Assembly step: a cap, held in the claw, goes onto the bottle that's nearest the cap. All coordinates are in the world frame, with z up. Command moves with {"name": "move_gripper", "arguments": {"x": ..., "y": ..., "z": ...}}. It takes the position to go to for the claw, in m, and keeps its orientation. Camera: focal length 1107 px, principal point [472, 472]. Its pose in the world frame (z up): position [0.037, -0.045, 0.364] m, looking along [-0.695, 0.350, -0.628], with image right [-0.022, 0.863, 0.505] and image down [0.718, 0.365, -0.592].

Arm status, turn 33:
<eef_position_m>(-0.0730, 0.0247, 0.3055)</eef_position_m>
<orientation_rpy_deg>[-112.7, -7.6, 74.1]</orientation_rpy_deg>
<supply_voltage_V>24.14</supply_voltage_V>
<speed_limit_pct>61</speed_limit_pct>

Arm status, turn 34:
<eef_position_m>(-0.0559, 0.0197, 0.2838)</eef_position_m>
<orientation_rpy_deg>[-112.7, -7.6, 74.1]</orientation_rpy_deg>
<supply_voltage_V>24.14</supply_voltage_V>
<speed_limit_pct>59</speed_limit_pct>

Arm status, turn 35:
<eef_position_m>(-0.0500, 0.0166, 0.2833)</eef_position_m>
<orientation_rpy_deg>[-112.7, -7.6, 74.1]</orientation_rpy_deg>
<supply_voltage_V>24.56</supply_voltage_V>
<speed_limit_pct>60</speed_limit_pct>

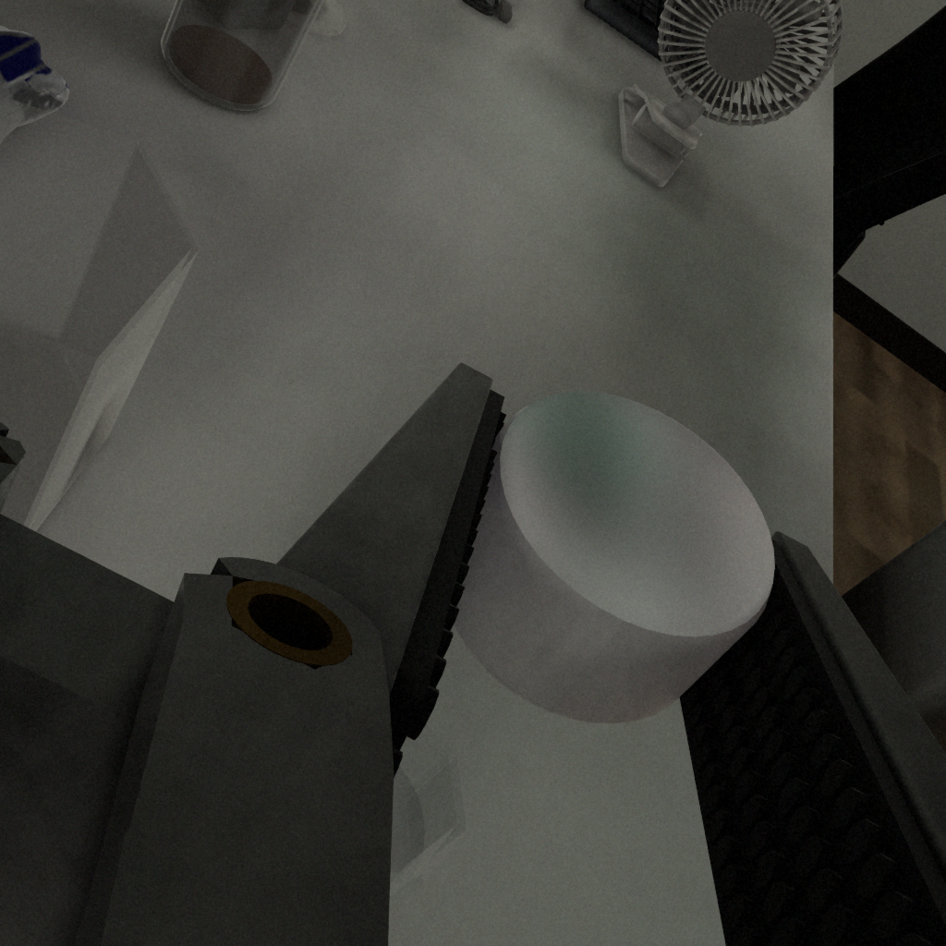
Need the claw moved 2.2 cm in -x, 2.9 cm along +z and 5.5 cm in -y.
{"name": "move_gripper", "arguments": {"x": -0.0720, "y": -0.0384, "z": 0.3123}}
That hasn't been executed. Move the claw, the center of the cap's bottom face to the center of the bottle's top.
{"name": "move_gripper", "arguments": {"x": -0.0423, "y": 0.0115, "z": 0.2460}}
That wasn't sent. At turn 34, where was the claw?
(-0.0559, 0.0197, 0.2838)
